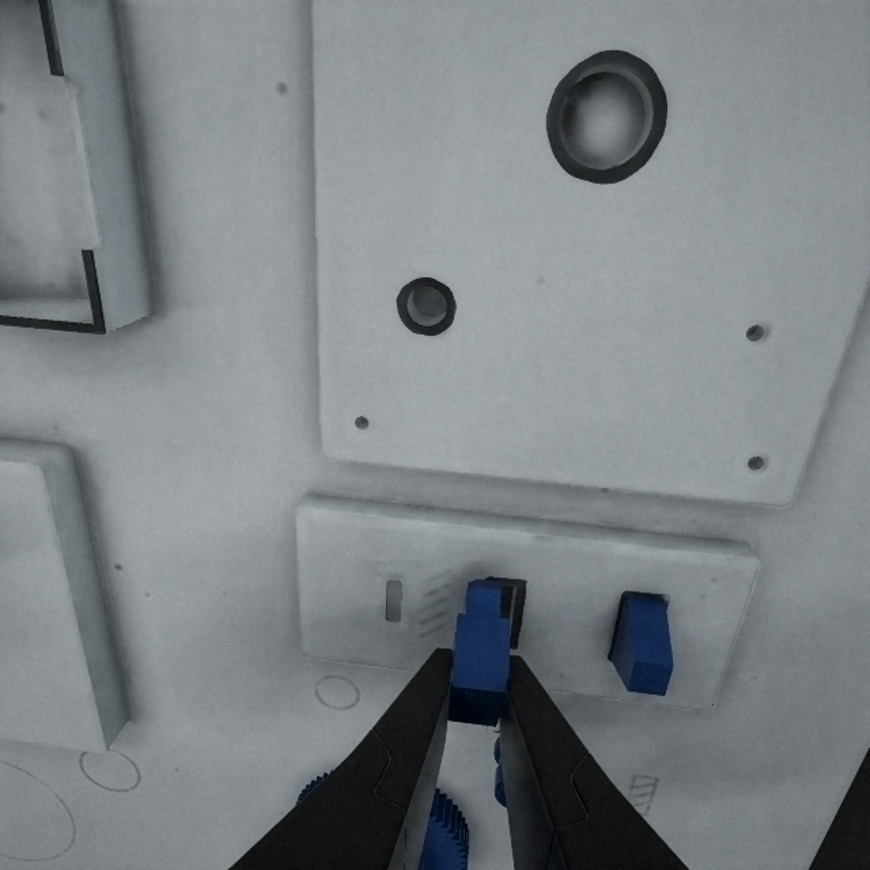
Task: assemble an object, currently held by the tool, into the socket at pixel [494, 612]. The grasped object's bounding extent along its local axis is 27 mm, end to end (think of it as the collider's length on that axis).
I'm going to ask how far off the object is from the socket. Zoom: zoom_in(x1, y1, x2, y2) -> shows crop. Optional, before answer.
zoom_in(380, 450, 670, 740)
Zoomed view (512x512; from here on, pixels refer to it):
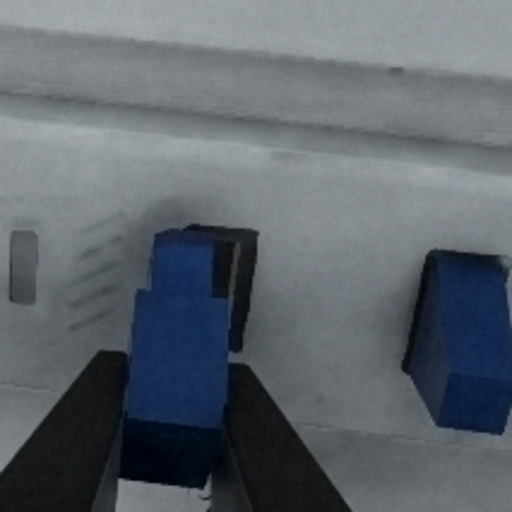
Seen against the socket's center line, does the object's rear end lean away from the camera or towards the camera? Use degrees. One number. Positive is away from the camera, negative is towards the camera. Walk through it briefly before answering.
If it were straight, the object would be seen about 39° from end-on
It's seen about 61° from end-on
Its rear end leans 61 - 39 = 22° away from the camera, so its leading end points towards the camera
Final answer: 22
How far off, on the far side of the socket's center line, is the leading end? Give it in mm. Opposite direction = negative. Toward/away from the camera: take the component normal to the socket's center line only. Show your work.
Leading end at (177, 259), socket at (201, 287)
Gap along the axis ≈ 7.0 mm
Pushed straight in, it lands at (180, 229)
Its miss has a component of 56.7 px towards the camera
Scale that way ≈ 5.42 px/mm
Offset = 56.7 / 5.42 = 10.5 mm
Final answer: -10.5
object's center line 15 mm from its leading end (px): (172, 362)
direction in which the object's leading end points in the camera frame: [0.10, -0.72, 0.68]
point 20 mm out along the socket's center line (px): (197, 387)
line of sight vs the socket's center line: 40 deg
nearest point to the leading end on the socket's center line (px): (200, 320)
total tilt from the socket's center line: 23 deg
